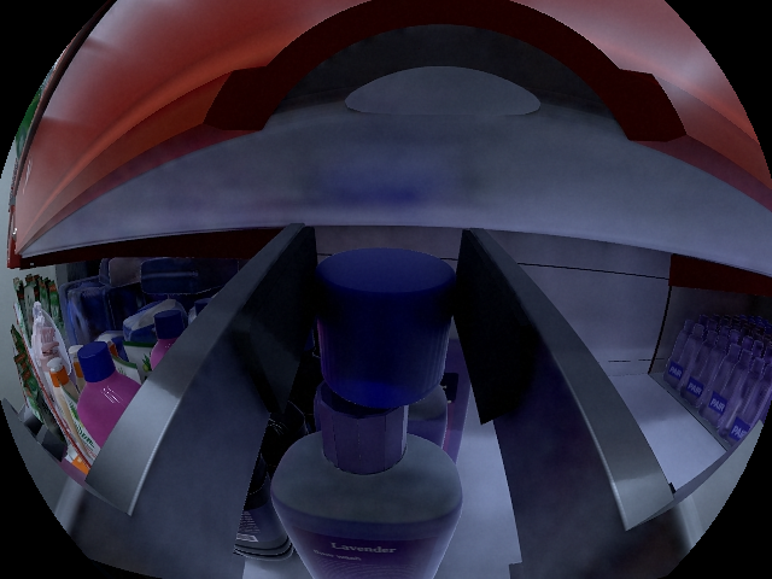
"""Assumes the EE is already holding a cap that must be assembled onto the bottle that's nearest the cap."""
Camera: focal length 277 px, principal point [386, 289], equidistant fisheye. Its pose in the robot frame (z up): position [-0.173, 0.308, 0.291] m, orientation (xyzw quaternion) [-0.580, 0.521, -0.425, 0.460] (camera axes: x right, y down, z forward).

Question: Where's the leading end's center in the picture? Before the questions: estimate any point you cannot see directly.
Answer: [382, 363]

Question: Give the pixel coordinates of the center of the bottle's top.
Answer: [361, 389]

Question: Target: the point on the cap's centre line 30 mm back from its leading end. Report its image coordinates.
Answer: [385, 275]

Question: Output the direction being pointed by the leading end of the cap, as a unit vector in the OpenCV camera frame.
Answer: [-0.03, 0.92, 0.40]

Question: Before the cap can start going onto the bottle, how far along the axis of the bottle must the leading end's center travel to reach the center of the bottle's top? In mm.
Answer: 13.4 mm

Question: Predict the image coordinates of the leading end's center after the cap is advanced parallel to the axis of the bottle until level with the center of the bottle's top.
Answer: [382, 397]

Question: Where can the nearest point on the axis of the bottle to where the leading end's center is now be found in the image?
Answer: [361, 356]

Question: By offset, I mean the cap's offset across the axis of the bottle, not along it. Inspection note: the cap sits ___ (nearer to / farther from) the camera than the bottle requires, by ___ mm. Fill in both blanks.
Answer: Nearer to, 4.7 mm

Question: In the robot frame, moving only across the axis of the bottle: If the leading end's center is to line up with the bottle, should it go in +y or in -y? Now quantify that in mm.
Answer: +y, 7.7 mm

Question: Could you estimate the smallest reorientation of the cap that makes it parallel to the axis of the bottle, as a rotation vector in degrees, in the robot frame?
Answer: [-2, 11, 0]

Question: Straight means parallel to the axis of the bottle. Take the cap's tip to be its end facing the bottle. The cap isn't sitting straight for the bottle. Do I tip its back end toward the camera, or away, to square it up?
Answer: Away

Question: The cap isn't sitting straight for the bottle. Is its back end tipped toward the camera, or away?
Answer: Toward

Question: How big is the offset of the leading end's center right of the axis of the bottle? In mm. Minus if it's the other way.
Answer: 7.1

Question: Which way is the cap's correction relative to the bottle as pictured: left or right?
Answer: Left

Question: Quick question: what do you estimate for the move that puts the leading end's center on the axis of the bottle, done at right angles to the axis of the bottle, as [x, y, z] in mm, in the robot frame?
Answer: [3.7, 7.7, 0.0]

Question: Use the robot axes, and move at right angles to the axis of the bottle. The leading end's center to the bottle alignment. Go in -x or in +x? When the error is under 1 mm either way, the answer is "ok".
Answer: +x

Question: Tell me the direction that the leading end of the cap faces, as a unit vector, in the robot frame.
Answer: [0.19, 0.03, -0.98]
